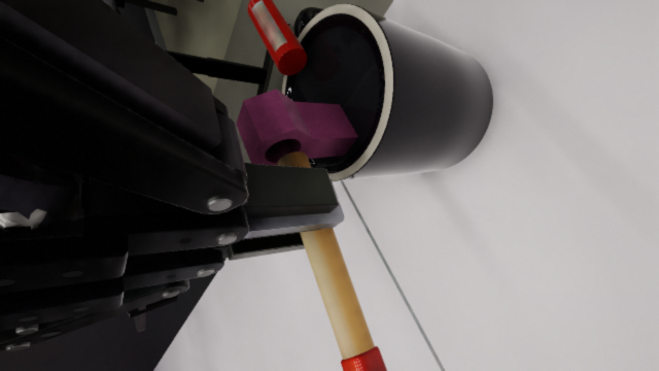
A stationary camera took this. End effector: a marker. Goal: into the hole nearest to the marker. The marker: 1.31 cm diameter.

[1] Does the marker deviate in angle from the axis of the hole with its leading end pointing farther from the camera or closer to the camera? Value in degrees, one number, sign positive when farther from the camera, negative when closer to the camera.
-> +3.0

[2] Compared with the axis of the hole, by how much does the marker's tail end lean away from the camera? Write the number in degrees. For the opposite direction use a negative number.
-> -3.0

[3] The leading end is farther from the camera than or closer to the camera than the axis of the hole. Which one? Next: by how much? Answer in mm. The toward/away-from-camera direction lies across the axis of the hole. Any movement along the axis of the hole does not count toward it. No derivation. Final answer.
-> Farther, 8.6 mm

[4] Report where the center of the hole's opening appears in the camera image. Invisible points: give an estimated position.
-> [283, 151]

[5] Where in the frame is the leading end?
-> [292, 161]

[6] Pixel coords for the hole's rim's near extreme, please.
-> [278, 141]

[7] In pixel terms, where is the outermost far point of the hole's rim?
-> [287, 159]

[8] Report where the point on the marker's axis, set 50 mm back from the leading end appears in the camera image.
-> [332, 277]

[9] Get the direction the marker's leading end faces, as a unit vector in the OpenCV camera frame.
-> [-0.33, -0.84, 0.42]

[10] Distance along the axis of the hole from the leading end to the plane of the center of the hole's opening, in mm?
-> 1.0 mm

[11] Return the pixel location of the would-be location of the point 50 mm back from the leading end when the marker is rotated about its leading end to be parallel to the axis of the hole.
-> [343, 274]

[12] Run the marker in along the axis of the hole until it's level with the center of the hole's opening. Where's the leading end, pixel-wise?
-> [291, 159]

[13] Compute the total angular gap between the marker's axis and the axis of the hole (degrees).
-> 5.4°
